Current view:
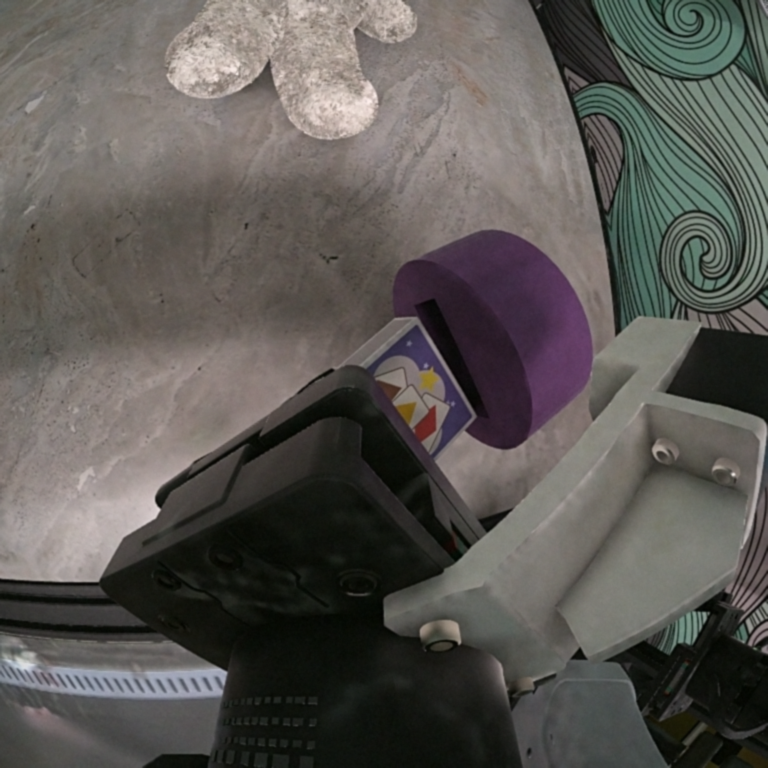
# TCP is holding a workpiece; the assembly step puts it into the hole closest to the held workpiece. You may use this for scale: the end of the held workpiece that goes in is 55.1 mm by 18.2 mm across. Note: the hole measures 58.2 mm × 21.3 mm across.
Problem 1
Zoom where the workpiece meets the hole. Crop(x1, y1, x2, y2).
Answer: crop(350, 230, 580, 460)
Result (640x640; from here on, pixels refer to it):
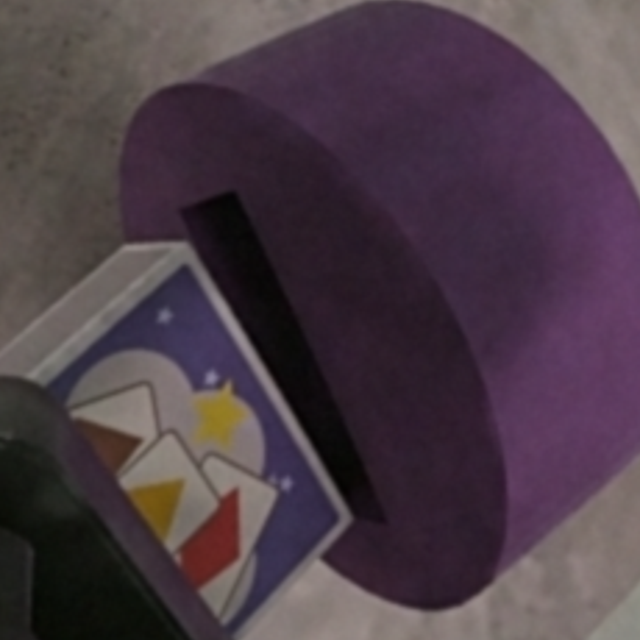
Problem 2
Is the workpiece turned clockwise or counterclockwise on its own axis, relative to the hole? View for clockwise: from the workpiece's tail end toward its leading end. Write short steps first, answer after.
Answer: Across its leading end, its midline runs from (157, 239) to (322, 507)
Matched to the hole, that would run from (144, 242) to (337, 511)
So it's rolled about 9° clockwise
=> Clockwise
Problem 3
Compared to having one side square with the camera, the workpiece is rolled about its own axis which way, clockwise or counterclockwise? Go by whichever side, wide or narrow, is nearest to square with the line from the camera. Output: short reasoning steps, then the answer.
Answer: Across its leading end, its midline runs from (157, 239) to (322, 507)
Square to the camera, that would run from (125, 258) to (365, 508)
So it's rolled about 28° clockwise
=> Clockwise
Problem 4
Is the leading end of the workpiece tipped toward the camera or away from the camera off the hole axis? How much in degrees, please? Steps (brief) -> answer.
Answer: If it were straight, the workpiece would be seen about 67° from end-on
It's seen about 66° from end-on
Its tail end leans 67 - 66 = 1° toward the camera, so its leading end points away from the camera
=> 1 degree away
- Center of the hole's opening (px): (283, 364)
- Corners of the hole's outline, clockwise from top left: (177, 209), (234, 189), (390, 525), (321, 509)
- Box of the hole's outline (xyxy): [177, 189, 390, 525]
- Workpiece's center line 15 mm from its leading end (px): (182, 444)
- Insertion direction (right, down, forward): [0.83, -0.49, 0.26]
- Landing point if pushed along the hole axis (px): (281, 360)
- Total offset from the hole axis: 0.6 mm
